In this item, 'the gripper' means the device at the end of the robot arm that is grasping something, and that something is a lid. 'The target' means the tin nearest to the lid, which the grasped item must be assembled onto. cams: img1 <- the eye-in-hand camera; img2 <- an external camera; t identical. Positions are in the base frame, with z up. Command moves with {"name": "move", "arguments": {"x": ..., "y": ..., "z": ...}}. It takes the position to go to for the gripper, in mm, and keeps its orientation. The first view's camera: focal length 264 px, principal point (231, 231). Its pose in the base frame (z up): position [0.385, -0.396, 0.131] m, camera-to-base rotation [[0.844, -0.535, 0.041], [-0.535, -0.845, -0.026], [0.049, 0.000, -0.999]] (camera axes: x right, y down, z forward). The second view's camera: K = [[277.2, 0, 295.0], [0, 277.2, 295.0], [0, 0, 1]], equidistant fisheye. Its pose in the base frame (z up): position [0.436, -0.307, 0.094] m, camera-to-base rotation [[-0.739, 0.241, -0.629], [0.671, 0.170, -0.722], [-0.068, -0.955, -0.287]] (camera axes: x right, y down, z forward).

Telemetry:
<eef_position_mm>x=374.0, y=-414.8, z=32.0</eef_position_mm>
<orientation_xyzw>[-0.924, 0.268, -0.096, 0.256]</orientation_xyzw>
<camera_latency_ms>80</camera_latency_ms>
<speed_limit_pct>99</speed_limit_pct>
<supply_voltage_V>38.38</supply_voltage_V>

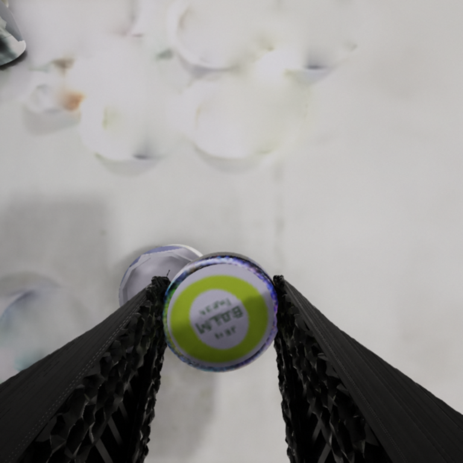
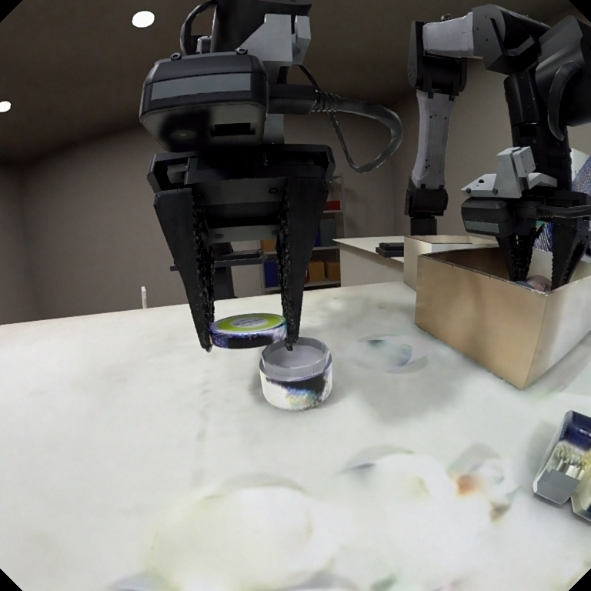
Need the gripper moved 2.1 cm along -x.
{"name": "move", "arguments": {"x": 353.0, "y": -414.8, "z": 32.0}}

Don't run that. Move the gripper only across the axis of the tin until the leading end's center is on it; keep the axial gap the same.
{"name": "move", "arguments": {"x": 355.9, "y": -401.4, "z": 32.0}}
